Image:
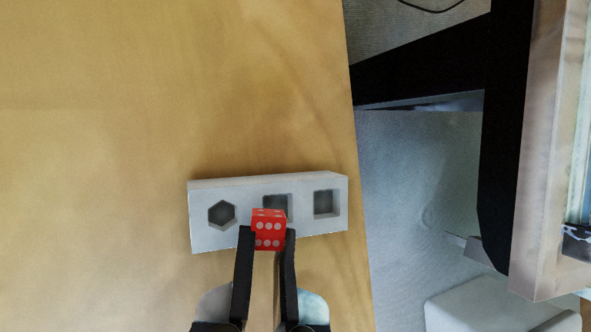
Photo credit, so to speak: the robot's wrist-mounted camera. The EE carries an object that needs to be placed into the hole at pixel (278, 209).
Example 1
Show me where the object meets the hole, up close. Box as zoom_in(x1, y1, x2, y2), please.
zoom_in(190, 160, 310, 280)
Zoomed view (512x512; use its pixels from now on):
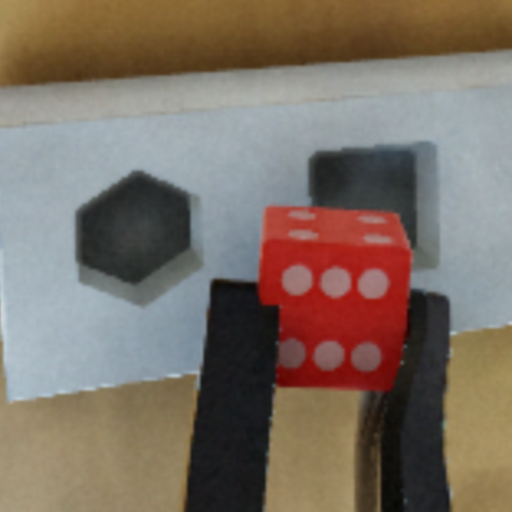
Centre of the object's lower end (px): [326, 273]
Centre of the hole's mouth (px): [376, 211]
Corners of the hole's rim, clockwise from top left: [308, 152], [437, 139], [440, 268], [312, 285]
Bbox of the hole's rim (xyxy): [308, 139, 440, 285]
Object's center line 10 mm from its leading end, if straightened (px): [352, 300]
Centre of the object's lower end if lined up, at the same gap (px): [419, 246]
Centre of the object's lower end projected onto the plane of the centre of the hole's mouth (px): [291, 234]

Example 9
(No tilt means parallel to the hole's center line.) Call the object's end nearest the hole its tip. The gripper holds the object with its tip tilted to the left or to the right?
The tip is tilted to the right.

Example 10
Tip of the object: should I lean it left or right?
Left.

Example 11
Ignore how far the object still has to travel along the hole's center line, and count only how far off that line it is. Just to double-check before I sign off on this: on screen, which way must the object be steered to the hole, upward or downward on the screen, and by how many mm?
Upward, 1.8 mm

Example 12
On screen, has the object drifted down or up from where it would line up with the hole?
Down

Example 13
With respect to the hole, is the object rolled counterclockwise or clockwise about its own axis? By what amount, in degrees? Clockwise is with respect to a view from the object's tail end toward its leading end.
7° clockwise

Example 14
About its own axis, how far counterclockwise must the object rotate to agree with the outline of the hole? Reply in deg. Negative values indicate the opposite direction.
+7
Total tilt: 13°
